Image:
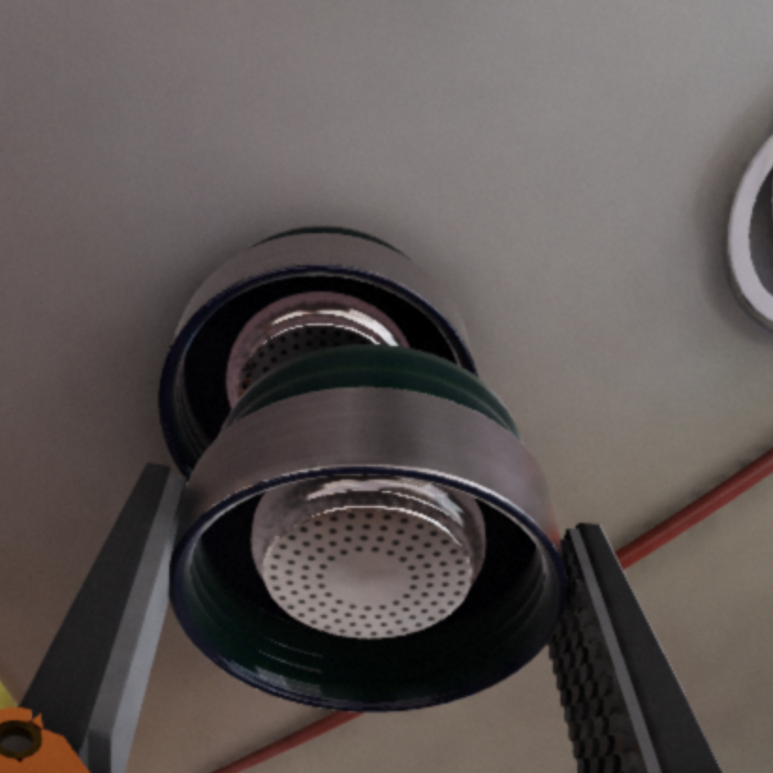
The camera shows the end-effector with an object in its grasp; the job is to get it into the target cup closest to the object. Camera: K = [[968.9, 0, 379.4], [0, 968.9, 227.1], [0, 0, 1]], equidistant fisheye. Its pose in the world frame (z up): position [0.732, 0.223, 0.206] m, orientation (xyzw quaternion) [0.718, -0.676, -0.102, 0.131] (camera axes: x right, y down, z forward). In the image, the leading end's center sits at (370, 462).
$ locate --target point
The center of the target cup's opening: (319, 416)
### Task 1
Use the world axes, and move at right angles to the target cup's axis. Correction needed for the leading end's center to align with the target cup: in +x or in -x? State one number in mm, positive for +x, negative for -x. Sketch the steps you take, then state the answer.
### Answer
Move right ≈ -10.4 mm, along [0.05, -1.00, 0.00]
Move away from the camera ≈ -2.6 mm, along [-1.00, -0.05, 0.00]
x: -10.4 × 0.05 + -2.6 × -1.0 = 2.1 mm
Answer: +2.1

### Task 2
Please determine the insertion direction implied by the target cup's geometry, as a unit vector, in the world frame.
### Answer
[0.00, 0.00, -1.00]

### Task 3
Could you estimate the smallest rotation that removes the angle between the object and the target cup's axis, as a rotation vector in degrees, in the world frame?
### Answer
[2, 11, 0]

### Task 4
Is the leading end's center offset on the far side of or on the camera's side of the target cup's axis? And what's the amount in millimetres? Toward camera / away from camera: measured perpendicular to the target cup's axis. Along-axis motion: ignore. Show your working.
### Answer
Leading end at (370, 462), target cup at (319, 416)
Gap along the axis ≈ 13.7 mm
Pushed straight in, it lands at (369, 427)
Its miss has a component of 10.7 px away from the camera
Scale that way ≈ 4.1 px/mm
Offset = 10.7 / 4.1 = 2.6 mm
Answer: Far side, 2.6 mm

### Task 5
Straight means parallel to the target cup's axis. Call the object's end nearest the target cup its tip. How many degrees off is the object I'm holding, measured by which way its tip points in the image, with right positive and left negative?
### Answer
2°

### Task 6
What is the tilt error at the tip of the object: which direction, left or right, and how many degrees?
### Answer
Right, 2°

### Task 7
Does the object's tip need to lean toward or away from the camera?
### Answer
It needs to lean away from the camera.

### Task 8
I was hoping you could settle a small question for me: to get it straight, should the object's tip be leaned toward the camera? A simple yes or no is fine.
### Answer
No
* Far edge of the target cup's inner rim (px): (321, 539)
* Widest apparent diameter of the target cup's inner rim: 307 px
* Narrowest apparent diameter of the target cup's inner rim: 264 px
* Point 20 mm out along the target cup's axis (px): (316, 468)
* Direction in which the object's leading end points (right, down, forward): [0.01, -0.49, 0.87]
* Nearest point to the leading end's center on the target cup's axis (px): (317, 451)
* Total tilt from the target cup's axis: 11°
